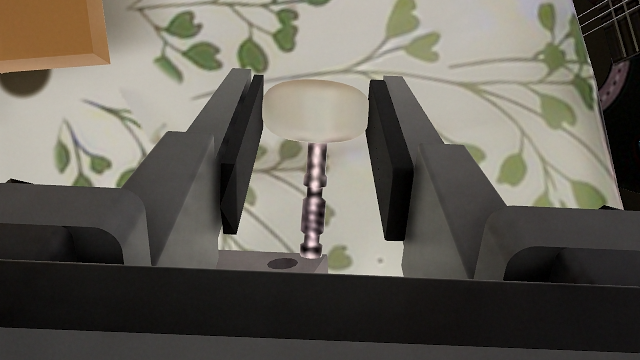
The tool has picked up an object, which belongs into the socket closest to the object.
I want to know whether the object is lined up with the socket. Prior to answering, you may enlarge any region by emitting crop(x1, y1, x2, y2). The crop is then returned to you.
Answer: crop(190, 100, 430, 340)
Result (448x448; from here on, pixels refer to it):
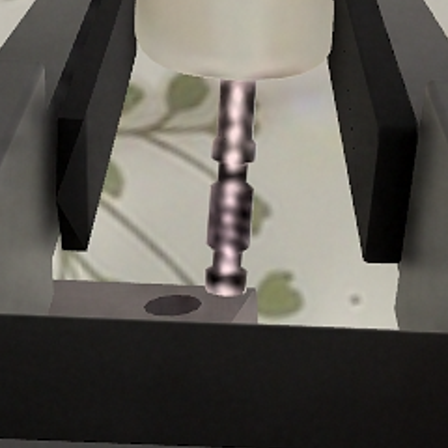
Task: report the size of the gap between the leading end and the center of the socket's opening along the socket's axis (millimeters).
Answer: 3.7 mm
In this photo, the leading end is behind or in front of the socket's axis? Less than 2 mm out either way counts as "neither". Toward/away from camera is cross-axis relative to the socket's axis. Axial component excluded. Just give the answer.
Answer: in front
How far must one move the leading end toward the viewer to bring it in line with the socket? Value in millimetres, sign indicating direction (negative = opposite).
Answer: -5.8
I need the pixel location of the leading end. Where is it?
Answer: [225, 290]
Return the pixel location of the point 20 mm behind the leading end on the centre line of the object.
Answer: [234, 128]
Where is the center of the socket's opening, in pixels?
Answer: [172, 305]
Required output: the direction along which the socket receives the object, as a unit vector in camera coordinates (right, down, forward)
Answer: [0.05, 0.97, 0.23]
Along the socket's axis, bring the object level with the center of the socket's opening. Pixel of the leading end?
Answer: [227, 318]
